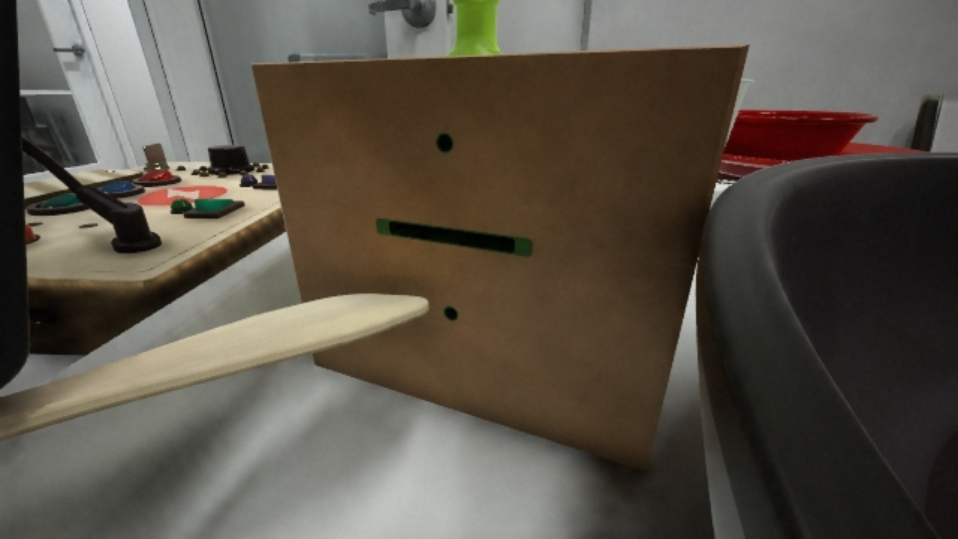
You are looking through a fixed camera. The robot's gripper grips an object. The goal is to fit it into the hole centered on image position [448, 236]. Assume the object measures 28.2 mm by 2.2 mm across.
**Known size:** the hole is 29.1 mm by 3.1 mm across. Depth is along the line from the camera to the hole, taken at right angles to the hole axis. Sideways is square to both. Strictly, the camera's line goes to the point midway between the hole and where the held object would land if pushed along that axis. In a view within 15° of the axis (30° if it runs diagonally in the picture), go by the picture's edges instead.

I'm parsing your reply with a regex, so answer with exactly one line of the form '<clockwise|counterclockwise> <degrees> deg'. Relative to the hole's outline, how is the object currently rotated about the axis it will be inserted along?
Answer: counterclockwise 10.7 deg
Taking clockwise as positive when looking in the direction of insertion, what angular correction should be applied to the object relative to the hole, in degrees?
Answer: 10.7°
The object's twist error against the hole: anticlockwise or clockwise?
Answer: The twist error is anticlockwise.
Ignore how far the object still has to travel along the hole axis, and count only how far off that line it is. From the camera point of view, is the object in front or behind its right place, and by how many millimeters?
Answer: Behind, 17 mm
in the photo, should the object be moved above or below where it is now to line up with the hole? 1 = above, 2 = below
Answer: 1
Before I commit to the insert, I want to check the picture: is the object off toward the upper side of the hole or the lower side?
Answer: It's off toward the lower side in the picture.
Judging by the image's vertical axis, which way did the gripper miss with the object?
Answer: Down
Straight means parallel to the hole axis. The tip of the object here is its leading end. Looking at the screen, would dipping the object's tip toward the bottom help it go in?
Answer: No
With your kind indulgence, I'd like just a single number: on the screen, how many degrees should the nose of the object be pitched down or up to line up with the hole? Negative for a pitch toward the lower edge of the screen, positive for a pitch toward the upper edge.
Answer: +14.5°
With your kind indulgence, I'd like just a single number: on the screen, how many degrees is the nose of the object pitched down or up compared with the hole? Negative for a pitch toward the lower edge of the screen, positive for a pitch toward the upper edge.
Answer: -14.5°
